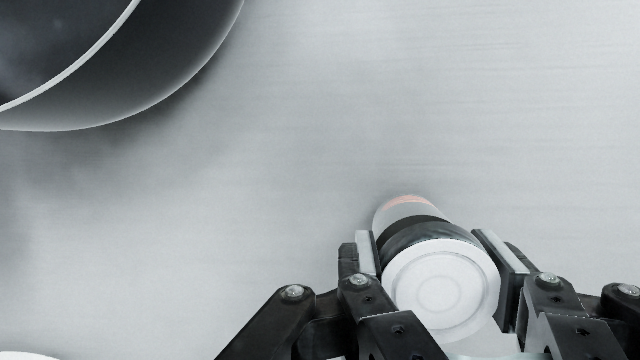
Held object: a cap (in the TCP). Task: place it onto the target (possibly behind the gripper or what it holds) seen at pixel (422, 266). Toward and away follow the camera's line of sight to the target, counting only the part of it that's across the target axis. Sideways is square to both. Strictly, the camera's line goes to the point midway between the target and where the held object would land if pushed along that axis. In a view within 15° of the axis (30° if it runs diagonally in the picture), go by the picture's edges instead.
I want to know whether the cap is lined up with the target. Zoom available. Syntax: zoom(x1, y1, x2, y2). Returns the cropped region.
zoom(330, 150, 540, 360)
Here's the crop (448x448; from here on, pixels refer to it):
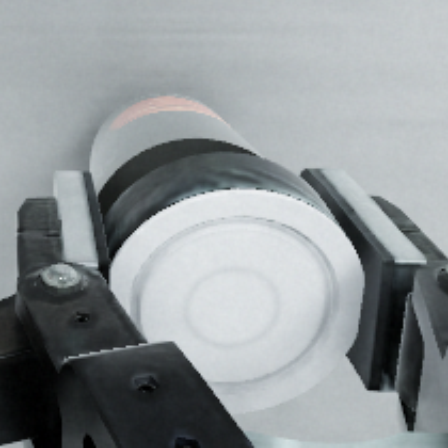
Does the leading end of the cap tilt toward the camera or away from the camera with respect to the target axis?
toward
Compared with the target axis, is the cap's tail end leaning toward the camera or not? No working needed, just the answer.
no
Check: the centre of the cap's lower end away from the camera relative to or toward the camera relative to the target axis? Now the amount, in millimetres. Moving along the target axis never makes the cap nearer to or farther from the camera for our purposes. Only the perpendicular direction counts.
0.6 mm toward
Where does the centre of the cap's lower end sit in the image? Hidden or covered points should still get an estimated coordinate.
(213, 262)
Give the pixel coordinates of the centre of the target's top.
(196, 249)
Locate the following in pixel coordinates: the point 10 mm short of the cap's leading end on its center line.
(227, 297)
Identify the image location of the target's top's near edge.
(153, 145)
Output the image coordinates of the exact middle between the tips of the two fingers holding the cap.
(190, 213)
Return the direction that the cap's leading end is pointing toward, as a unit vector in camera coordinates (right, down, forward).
[0.02, -0.34, 0.94]
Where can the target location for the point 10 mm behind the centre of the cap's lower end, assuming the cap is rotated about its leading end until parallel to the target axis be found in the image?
(221, 280)
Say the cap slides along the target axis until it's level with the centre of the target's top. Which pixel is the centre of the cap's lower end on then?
(204, 242)
